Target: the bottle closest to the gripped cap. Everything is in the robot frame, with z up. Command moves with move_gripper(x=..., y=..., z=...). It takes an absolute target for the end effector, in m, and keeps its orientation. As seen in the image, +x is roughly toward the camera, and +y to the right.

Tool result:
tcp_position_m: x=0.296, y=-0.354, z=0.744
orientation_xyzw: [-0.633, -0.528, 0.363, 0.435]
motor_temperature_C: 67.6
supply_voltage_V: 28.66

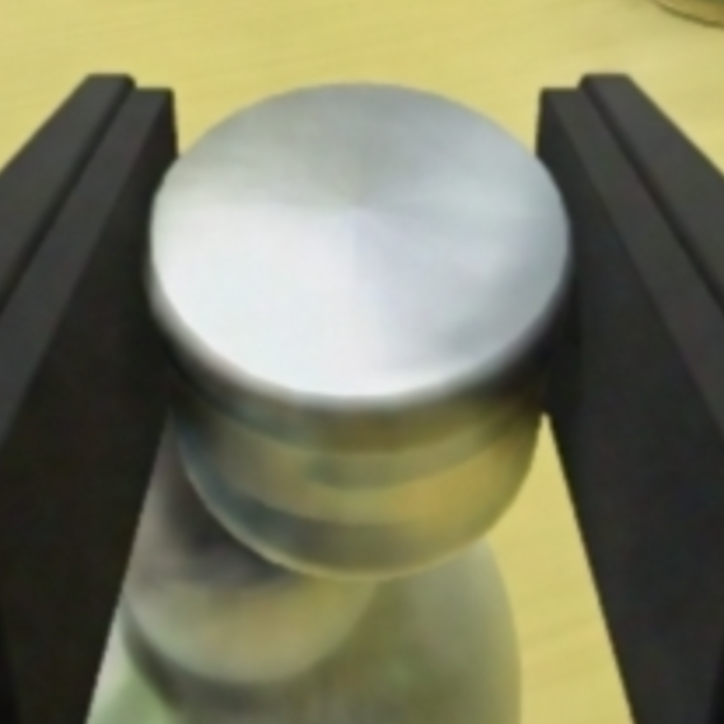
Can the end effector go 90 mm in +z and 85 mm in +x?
move_gripper(x=0.381, y=-0.354, z=0.834)

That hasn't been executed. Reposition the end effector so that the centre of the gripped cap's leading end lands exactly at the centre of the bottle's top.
move_gripper(x=0.293, y=-0.364, z=0.736)
